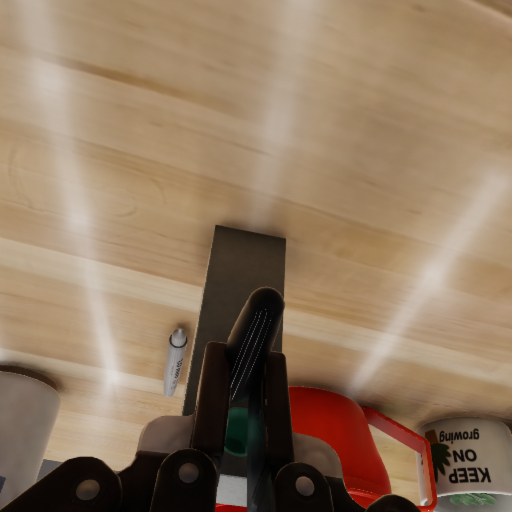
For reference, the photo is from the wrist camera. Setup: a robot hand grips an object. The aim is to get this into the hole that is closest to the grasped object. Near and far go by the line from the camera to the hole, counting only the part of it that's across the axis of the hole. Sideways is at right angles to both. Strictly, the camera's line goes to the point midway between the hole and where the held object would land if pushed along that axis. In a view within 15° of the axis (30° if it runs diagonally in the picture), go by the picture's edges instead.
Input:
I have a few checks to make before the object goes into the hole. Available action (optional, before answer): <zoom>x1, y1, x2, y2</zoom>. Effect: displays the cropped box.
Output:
<zoom>160, 260, 380, 480</zoom>
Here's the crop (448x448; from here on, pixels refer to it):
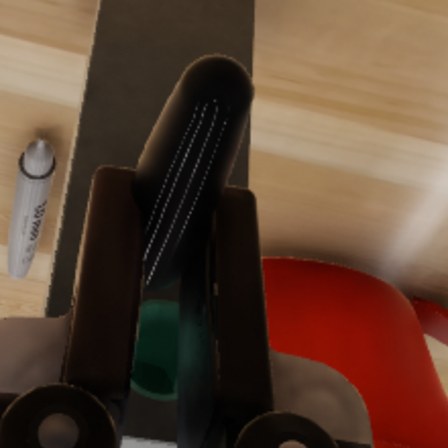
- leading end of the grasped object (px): [149, 254]
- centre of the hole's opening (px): [165, 346]
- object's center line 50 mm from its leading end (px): [224, 72]
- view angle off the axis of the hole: 21.1°
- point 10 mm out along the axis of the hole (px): [176, 325]
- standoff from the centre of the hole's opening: 0.021 m
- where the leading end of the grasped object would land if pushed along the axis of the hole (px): [128, 305]
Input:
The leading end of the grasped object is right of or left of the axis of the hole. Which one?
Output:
left
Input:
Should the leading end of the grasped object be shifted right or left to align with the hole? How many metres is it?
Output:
right, 0.009 m
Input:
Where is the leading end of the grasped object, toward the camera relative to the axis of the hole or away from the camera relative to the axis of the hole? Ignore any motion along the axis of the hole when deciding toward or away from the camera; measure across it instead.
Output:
away
